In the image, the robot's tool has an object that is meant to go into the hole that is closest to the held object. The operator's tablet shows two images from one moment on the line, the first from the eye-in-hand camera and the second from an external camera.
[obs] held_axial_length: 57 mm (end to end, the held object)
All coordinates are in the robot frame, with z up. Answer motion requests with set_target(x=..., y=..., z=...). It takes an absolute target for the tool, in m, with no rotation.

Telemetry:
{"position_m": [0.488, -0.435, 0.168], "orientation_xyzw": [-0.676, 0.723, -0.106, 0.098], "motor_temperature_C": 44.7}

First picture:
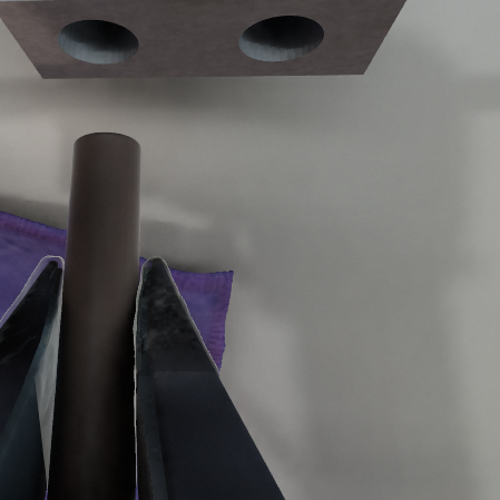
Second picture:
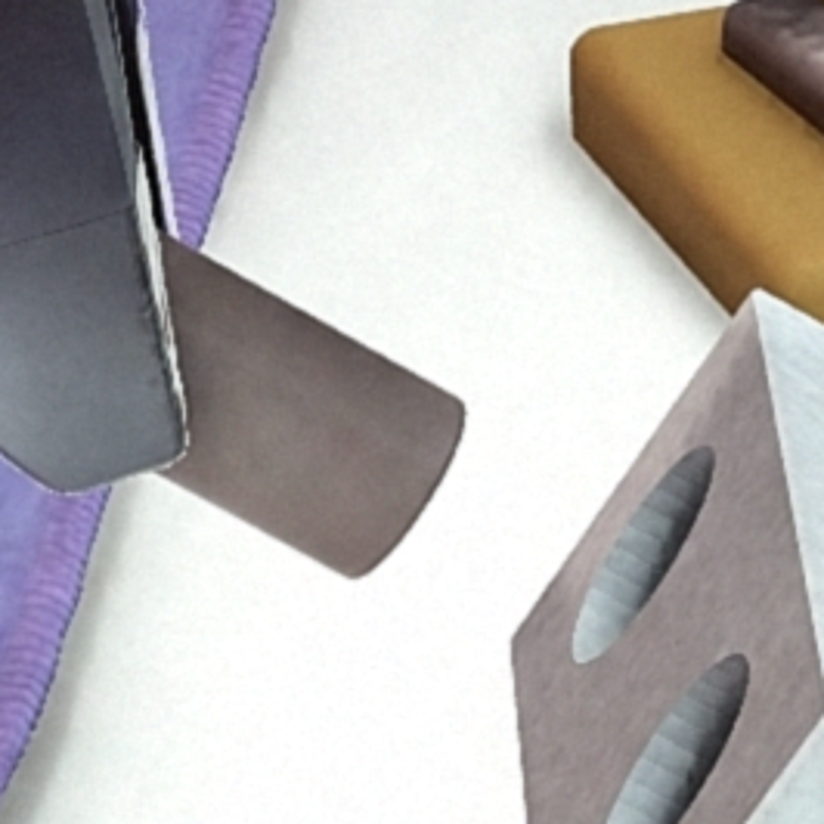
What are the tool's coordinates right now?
[0.488, -0.435, 0.168]
